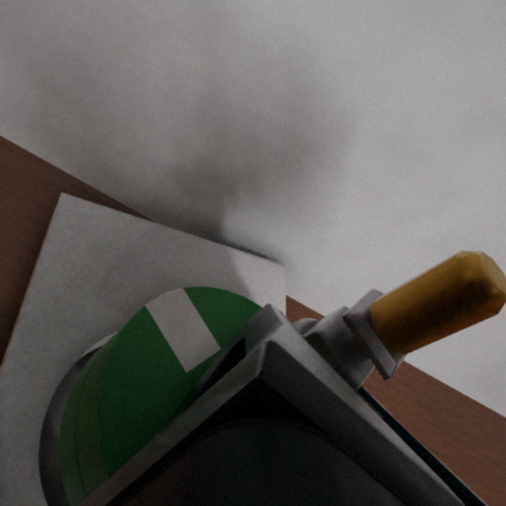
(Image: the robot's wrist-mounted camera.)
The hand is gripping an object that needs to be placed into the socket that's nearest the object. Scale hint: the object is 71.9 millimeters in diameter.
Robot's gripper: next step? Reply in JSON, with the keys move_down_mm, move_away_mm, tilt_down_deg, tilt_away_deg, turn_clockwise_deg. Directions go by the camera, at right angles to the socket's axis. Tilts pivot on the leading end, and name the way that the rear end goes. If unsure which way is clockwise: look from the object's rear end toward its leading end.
{"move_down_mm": -1.2, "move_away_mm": 0.3, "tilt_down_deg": 7, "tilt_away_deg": -6, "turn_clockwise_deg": 0}
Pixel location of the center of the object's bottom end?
(182, 429)
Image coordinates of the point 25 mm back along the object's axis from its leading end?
(225, 407)
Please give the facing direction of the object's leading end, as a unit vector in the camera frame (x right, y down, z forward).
[-0.61, 0.52, 0.60]
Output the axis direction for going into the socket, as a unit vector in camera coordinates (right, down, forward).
[-0.55, 0.42, 0.72]
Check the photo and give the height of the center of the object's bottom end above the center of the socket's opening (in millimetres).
17.4
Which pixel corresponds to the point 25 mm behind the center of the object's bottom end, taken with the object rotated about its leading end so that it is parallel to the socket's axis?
(219, 421)
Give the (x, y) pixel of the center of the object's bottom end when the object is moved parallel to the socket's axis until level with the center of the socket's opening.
(161, 434)
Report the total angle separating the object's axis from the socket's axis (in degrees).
9.3
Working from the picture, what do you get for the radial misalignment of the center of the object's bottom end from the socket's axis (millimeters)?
1.2
